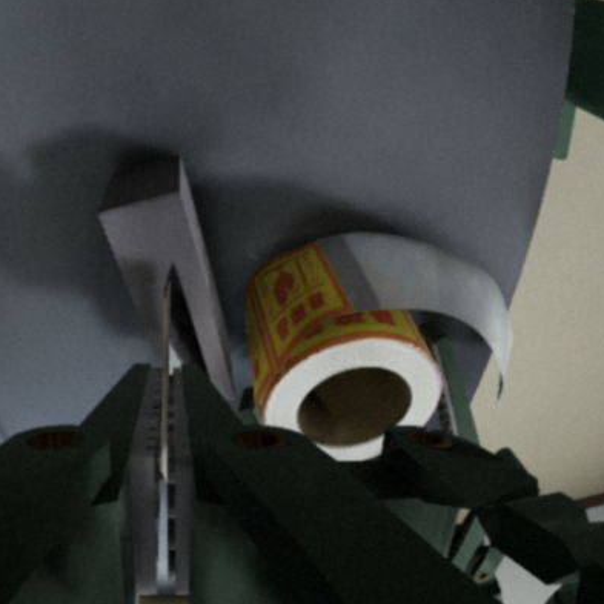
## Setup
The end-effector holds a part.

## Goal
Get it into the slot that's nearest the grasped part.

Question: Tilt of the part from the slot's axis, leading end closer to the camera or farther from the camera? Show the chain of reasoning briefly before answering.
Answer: Leading end at (180, 341)
10 mm back along its center line: (180, 364)
If it were straight, that would be at (180, 361)
The difference has a component of 2.5 px farther from the camera
At about 2.37 px/mm, that's 2.5 / 2.37 = 1.1 mm
Its tail end leans asin(1.1 / 10) = 6° that way, so its leading end points closer to the camera
=> closer
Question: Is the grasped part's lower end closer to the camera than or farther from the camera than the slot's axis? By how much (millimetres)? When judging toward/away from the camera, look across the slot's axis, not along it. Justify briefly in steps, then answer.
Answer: Leading end at (180, 341), slot at (181, 331)
Gap along the axis ≈ 2.9 mm
Pushed straight in, it lands at (180, 335)
Its miss has a component of 3.9 px farther from the camera
Scale that way ≈ 2.36 px/mm
Offset = 3.9 / 2.36 = 1.7 mm
=> farther, 1.7 mm
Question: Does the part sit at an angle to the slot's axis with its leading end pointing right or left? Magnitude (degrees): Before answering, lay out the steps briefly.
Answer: Leading end at (180, 341)
10 mm back along its center line: (180, 364)
If it were straight, that would be at (180, 361)
The difference has a component of 0.2 px right
At about 3.22 px/mm, that's 0.2 / 3.22 = 0.1 mm
Its tail end leans asin(0.1 / 10) = 1° that way, so its leading end points left
=> left, 1°
